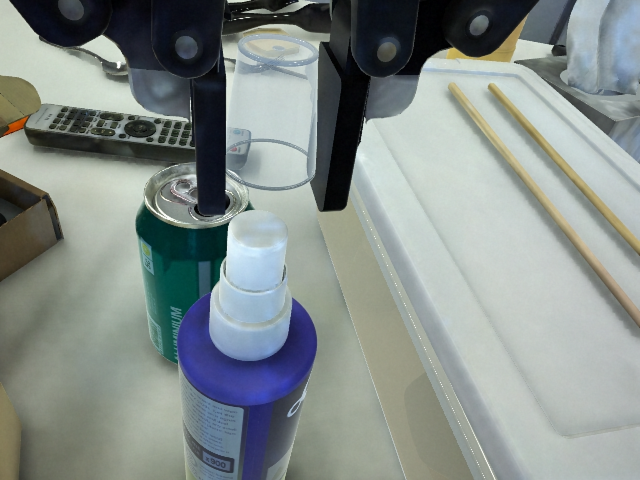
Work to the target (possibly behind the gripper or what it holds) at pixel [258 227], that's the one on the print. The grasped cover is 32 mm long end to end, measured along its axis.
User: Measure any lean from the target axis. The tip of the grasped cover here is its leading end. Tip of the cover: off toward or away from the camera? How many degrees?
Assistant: Toward, 3°
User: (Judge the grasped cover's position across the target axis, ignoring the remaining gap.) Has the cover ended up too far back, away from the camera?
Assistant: Yes
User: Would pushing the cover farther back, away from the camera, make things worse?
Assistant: Yes
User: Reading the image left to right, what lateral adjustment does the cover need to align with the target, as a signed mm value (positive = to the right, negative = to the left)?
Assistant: -1.2 mm
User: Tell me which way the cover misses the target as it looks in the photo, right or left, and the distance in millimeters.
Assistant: Right, 1.2 millimeters
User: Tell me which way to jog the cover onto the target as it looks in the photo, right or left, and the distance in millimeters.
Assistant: Left, 1.2 millimeters
